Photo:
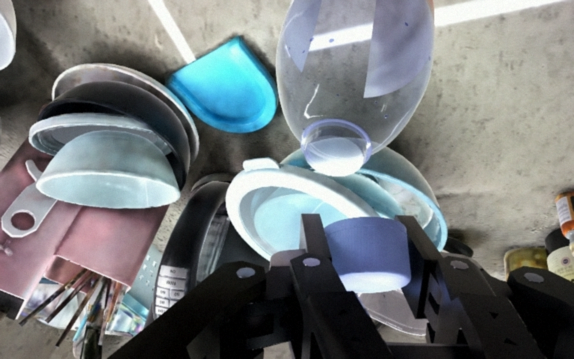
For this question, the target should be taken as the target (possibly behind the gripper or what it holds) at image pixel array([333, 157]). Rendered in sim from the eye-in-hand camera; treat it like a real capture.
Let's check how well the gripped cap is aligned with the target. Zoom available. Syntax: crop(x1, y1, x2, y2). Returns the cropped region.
crop(260, 80, 520, 340)
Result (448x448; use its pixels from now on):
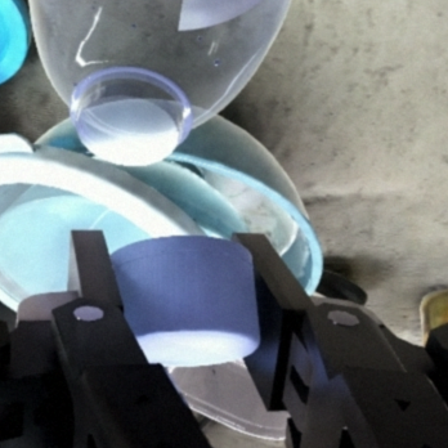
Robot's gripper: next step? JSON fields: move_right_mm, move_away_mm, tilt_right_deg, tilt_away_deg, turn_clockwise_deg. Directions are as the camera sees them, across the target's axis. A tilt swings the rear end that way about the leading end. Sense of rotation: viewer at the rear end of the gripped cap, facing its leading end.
{"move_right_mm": -15.6, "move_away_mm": 2.6, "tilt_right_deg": -11, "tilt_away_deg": -12, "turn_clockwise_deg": 0}
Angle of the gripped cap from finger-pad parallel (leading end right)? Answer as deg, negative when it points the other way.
0
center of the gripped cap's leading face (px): (177, 262)
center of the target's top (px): (126, 132)
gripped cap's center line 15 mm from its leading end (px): (182, 333)
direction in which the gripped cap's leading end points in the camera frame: [0.01, -0.89, 0.46]
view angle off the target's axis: 48 degrees
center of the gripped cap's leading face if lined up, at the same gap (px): (102, 256)
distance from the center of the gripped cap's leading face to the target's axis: 0.0158 m
